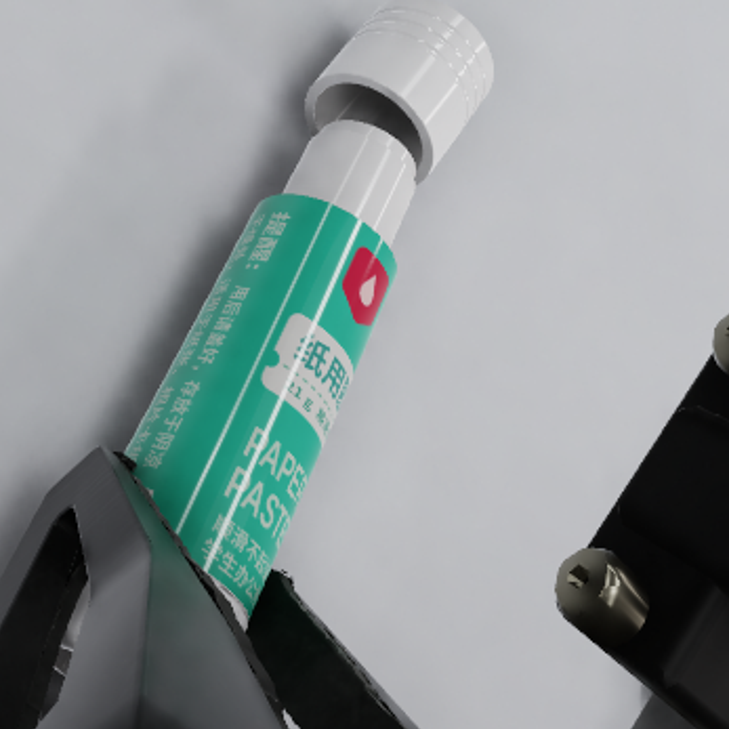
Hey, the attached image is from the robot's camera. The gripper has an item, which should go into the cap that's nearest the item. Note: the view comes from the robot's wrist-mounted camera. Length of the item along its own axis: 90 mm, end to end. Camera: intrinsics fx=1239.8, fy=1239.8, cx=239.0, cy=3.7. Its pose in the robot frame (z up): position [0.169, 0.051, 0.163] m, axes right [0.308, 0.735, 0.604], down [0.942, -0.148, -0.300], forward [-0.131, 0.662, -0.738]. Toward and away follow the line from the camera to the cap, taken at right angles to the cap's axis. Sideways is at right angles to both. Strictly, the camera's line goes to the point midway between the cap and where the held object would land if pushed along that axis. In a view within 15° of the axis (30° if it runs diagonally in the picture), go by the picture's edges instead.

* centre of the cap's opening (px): (367, 133)
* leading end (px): (367, 155)
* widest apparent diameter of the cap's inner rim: 122 px
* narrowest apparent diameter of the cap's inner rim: 78 px
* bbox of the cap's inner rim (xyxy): [315, 83, 421, 181]
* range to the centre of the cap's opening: 21.6 cm
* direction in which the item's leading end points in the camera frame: [0.42, -0.67, 0.61]
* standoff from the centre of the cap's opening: 3.5 mm
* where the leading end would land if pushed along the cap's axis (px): (376, 142)
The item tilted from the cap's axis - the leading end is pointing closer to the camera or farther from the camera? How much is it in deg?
closer, 5°
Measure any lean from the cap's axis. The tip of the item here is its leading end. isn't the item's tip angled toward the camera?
yes
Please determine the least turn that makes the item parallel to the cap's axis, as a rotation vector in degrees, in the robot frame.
[-1, 0, -11]
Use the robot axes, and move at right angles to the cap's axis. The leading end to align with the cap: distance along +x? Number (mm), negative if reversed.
-2.1
